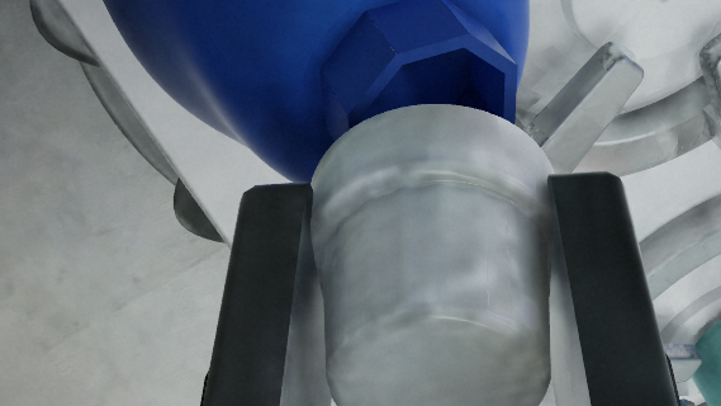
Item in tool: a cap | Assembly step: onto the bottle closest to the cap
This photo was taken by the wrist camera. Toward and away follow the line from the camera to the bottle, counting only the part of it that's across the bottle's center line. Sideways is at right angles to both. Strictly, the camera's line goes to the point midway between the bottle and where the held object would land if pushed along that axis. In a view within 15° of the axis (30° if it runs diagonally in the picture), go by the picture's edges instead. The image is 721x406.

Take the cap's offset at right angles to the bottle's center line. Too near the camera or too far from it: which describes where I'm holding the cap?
Too far from it.

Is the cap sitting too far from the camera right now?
Yes

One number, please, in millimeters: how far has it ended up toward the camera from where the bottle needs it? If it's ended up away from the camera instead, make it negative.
-3.0 mm

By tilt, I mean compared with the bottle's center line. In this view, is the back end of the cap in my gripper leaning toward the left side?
Yes

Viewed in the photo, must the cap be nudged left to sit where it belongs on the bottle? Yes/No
No

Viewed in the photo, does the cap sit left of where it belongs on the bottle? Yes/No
Yes

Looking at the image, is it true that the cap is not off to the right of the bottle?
Yes
